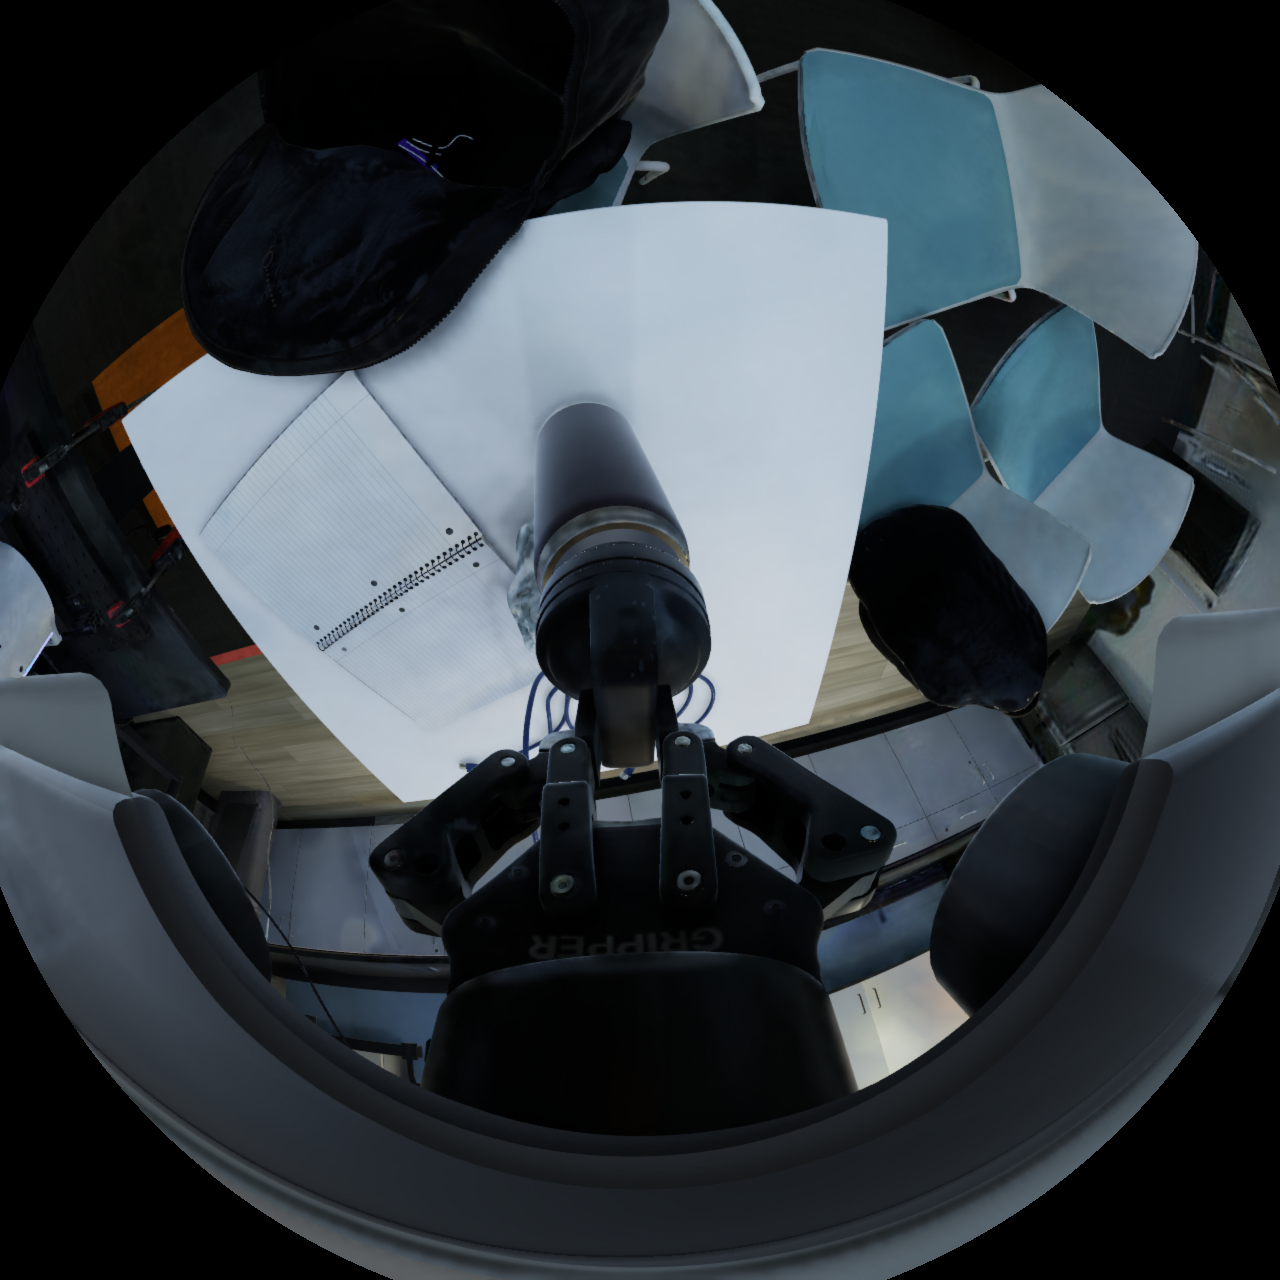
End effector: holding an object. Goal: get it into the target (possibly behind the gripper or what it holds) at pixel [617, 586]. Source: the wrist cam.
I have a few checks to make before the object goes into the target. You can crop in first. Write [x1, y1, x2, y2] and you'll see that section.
[410, 390, 780, 760]
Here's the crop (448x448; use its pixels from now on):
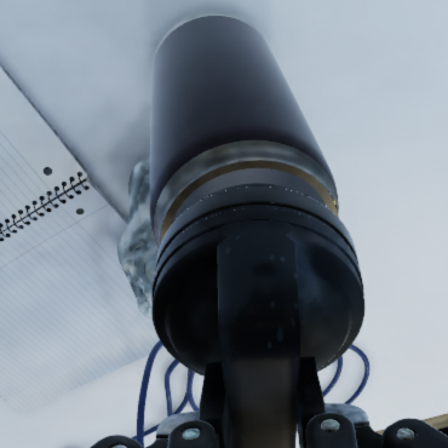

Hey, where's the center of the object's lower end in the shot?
(256,257)

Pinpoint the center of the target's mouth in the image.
(251,238)

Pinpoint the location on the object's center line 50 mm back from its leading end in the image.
(260,352)

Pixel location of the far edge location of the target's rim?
(264,295)

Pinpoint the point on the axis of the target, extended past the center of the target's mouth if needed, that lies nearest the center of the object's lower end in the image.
(257,266)

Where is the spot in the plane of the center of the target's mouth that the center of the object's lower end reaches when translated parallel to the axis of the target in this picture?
(249,228)

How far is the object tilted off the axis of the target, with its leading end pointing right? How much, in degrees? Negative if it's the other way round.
+7

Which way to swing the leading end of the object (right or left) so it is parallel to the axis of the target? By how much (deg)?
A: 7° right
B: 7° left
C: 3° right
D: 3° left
B

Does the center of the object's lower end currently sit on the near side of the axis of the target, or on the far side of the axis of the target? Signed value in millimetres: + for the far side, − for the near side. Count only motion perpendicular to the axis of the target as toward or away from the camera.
-5.2

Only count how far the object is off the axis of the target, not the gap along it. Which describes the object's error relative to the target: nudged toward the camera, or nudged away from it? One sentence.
It's nudged toward the camera.

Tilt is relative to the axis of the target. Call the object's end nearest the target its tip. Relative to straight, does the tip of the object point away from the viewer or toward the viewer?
away

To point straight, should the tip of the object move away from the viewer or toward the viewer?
toward
